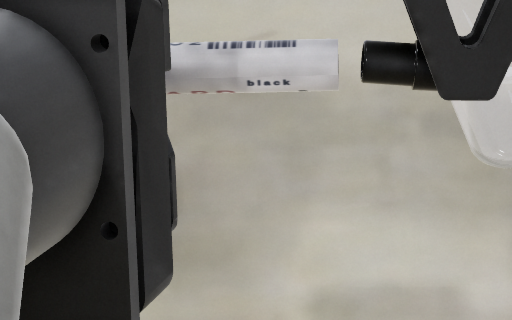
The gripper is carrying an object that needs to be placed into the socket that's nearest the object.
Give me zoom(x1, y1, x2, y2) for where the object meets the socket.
zoom(310, 0, 450, 140)
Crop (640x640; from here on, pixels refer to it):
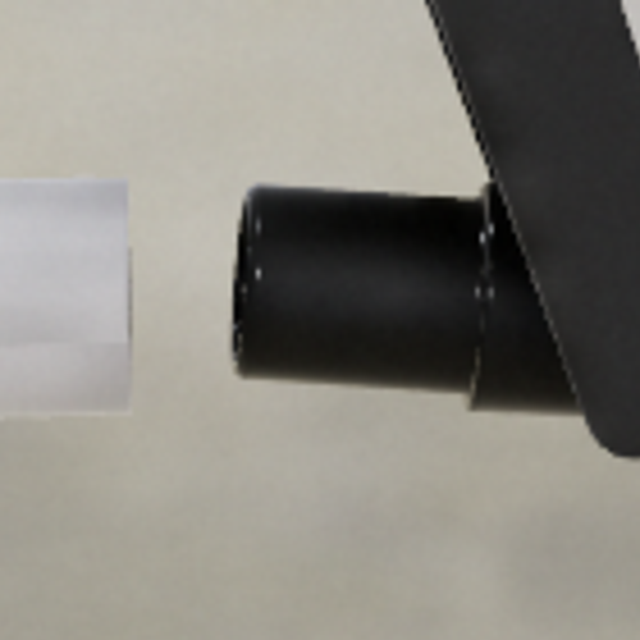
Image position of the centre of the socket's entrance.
(130, 295)
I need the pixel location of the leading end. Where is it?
(239, 281)
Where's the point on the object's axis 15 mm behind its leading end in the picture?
(489, 298)
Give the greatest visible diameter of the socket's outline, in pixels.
204 px
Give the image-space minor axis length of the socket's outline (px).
4 px
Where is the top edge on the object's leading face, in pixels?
(246, 182)
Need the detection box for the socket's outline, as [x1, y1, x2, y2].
[128, 193, 132, 397]
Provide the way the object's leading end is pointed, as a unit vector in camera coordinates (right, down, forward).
[-1.00, -0.07, 0.00]
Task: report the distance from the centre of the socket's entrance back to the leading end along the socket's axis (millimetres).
6 mm
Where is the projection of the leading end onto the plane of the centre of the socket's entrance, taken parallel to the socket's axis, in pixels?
(130, 283)
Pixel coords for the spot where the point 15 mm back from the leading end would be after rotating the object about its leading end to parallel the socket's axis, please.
(491, 275)
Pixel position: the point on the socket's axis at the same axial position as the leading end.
(240, 293)
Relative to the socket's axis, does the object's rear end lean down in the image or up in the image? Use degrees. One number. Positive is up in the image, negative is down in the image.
-5
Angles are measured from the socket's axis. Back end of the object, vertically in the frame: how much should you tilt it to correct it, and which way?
5°, up
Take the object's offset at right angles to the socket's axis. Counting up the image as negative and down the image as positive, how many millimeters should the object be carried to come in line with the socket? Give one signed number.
+1 mm
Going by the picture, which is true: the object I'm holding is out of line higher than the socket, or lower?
higher
